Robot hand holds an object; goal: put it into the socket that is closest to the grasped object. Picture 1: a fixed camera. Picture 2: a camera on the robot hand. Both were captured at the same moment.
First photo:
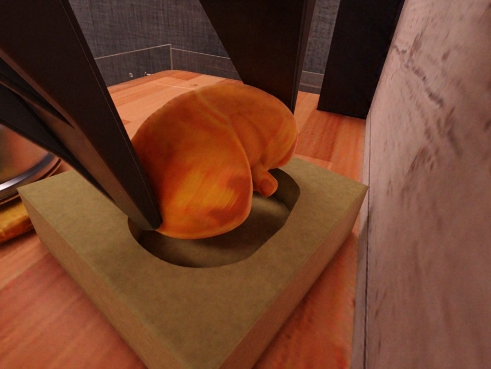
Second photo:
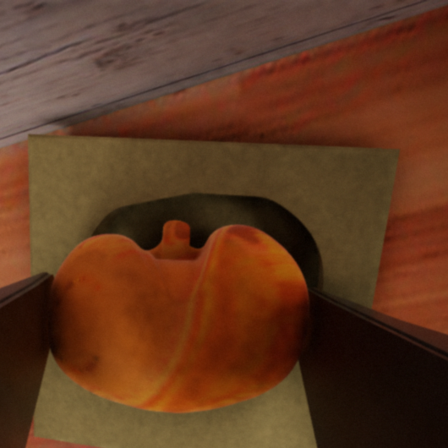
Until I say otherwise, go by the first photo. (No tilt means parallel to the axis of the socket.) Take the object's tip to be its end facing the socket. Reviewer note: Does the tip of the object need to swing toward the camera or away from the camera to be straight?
The tip needs to swing 13° toward the camera.

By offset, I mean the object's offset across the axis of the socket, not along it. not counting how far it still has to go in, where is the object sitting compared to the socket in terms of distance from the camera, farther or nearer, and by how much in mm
farther, 6.5 mm

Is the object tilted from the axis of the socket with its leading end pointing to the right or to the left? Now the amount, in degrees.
6° right
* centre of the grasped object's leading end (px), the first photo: (217, 165)
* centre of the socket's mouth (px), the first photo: (221, 196)
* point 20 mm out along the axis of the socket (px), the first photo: (223, 146)
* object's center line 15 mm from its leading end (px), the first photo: (213, 131)
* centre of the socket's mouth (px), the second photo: (195, 287)
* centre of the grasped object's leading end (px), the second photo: (175, 314)
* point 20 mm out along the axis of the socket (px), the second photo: (183, 304)
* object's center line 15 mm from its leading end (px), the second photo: (179, 328)
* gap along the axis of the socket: 8.9 mm
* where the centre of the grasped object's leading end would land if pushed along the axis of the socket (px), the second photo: (181, 306)
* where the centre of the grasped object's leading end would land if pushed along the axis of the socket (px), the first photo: (216, 186)

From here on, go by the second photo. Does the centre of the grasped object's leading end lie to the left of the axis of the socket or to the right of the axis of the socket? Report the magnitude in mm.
3.8 mm left

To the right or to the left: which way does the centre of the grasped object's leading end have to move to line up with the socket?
right
